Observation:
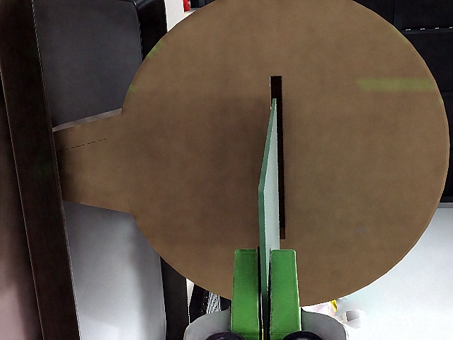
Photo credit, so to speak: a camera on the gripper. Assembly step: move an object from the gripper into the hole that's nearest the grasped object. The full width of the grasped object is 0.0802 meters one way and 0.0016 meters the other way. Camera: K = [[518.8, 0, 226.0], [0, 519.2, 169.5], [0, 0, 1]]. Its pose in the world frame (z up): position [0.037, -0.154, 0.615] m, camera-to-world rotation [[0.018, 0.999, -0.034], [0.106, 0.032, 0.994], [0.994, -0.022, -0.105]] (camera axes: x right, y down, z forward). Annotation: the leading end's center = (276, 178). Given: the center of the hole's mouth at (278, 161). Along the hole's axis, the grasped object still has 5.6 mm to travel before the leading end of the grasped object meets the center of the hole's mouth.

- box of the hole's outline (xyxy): [269, 75, 285, 239]
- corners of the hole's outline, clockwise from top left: (269, 76), (281, 75), (285, 239), (274, 239)
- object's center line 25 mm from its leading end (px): (275, 197)
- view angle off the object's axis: 20 deg
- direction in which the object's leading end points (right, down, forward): [0.12, -0.33, 0.94]
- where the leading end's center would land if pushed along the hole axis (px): (276, 175)
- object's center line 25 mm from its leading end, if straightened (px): (276, 194)

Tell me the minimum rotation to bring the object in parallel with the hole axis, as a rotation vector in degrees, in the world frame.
[-1, 0, -3]

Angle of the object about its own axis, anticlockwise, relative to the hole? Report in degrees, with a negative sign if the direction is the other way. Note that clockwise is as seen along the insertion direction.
0

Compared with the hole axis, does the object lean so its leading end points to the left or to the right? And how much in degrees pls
1 deg right

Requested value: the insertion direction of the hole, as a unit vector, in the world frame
[-0.30, 0.95, 0.00]

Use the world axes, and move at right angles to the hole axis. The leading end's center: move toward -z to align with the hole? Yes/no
no

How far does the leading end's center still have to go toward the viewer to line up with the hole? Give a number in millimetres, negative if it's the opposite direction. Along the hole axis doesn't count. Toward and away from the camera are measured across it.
+7

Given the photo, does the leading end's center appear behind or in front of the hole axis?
behind

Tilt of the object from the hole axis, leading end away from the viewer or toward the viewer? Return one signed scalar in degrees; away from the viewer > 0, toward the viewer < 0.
-3

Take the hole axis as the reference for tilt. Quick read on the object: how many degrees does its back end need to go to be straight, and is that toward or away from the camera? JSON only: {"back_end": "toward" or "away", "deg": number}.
{"back_end": "toward", "deg": 3}
